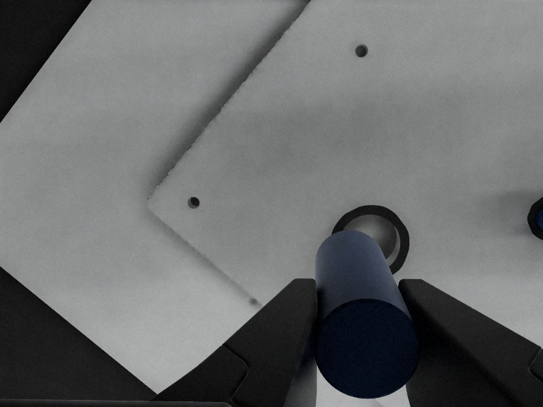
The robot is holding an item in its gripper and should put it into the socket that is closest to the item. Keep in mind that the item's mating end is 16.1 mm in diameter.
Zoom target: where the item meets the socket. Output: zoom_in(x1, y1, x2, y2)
zoom_in(230, 150, 470, 390)
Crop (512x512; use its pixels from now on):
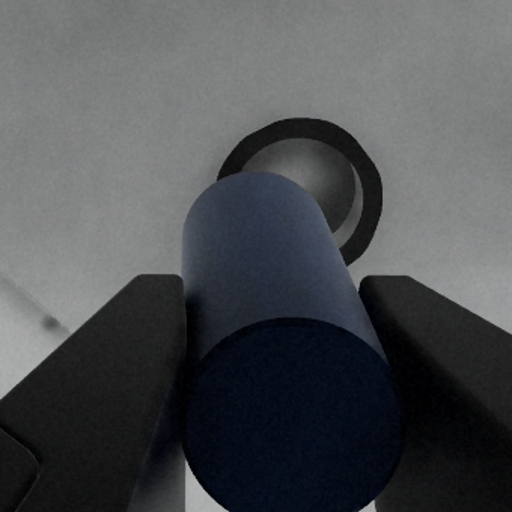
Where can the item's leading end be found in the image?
(254, 241)
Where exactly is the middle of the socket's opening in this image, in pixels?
(297, 202)
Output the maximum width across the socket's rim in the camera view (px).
132 px
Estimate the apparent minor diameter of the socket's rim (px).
127 px
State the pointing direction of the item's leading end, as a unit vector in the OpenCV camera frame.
[0.08, -0.16, 0.98]
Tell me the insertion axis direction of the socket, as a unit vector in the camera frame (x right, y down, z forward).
[0.06, -0.17, 0.98]
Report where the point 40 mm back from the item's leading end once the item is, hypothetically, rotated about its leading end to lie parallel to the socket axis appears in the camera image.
(288, 381)
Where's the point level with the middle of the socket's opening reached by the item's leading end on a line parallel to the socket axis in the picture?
(241, 185)
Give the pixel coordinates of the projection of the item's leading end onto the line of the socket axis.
(322, 262)
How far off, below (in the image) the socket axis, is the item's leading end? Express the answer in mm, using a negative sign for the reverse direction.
-2.2
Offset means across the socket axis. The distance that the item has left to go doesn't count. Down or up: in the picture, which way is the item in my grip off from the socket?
up
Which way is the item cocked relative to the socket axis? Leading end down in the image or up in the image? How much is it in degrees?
Down, 1°
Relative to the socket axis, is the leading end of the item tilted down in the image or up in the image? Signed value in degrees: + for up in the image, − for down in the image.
-1
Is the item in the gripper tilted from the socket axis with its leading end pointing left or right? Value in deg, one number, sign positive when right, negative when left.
1
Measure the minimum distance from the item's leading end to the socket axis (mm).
7.7 mm
